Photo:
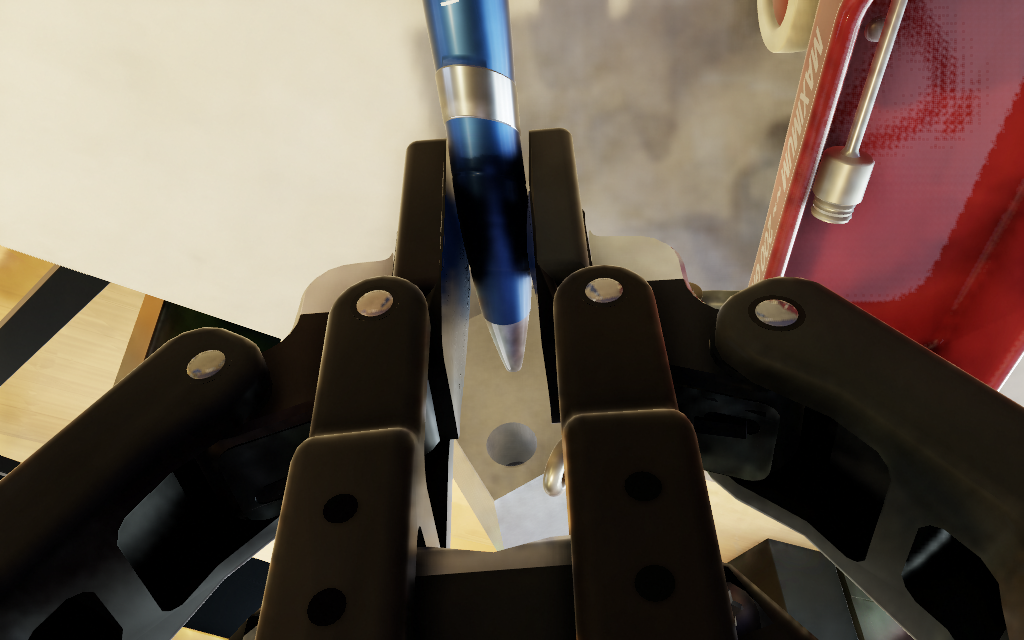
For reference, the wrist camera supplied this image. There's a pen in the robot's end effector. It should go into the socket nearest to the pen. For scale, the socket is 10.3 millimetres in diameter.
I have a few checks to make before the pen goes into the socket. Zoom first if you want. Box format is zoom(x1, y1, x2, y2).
zoom(380, 220, 700, 540)
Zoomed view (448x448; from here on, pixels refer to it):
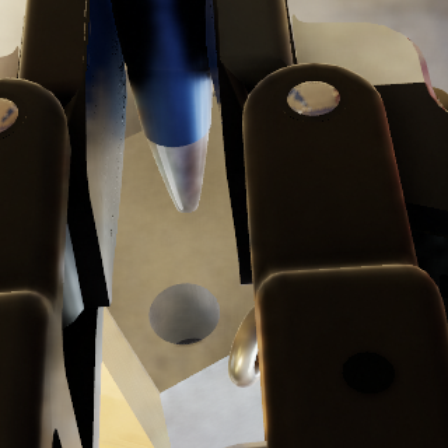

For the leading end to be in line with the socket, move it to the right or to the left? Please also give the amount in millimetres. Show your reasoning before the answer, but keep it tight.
Leading end at (187,206), socket at (184,313)
Gap along the axis ≈ 20.1 mm
Pushed straight in, it lands at (199,290)
Its miss has a component of 18.1 px to the right
Scale that way ≈ 6.92 px/mm
Offset = 18.1 / 6.92 = 2.6 mm
Answer: 2.6 mm left

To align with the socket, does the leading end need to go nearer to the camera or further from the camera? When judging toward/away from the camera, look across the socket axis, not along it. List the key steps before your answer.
Leading end at (187,206), socket at (184,313)
Gap along the axis ≈ 20.1 mm
Pushed straight in, it lands at (199,290)
Its miss has a component of 20.3 px further from the camera
Scale that way ≈ 5.86 px/mm
Offset = 20.3 / 5.86 = 3.5 mm
Answer: nearer

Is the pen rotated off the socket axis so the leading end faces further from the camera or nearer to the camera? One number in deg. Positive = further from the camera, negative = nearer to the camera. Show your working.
If it were straight, the pen would be seen about 38° from end-on
It's seen about 43° from end-on
Its tail end leans 43 - 38 = 5° further from the camera, so its leading end points nearer to the camera
Answer: -5

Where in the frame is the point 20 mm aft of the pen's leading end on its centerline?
(172,93)

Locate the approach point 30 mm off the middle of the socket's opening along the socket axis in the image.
(163,183)

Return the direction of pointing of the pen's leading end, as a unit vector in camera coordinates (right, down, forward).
[0.09, 0.72, 0.69]

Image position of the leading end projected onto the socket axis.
(170,230)
